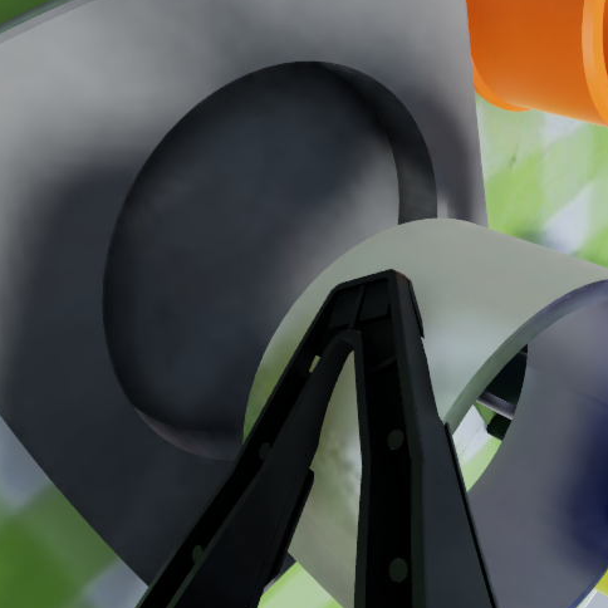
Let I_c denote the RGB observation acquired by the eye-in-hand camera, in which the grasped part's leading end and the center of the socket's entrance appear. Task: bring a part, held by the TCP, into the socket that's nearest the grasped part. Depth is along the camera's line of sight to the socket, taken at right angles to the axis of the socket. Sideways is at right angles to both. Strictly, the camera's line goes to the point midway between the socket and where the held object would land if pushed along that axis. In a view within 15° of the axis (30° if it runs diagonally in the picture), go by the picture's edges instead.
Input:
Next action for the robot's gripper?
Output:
Tilt the part's back end 8° further from the camera, pivoting on its leading end. Shift the part 12.3 mm toward the top of the picture and 27.3 mm nearer to the camera. Then push it straight in.
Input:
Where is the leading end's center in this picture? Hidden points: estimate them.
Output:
(412, 405)
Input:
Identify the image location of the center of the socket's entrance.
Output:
(296, 273)
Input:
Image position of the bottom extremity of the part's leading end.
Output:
(326, 565)
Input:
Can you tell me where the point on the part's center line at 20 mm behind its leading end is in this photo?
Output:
(475, 444)
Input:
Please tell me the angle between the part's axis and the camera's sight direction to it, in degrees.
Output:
48
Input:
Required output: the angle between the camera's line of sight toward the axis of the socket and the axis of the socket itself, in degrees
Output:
42
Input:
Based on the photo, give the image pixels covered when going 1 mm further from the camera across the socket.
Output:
3.5
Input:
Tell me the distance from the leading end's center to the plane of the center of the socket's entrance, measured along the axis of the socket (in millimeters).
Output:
24.0
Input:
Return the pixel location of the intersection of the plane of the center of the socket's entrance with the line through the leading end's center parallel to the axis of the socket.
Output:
(342, 363)
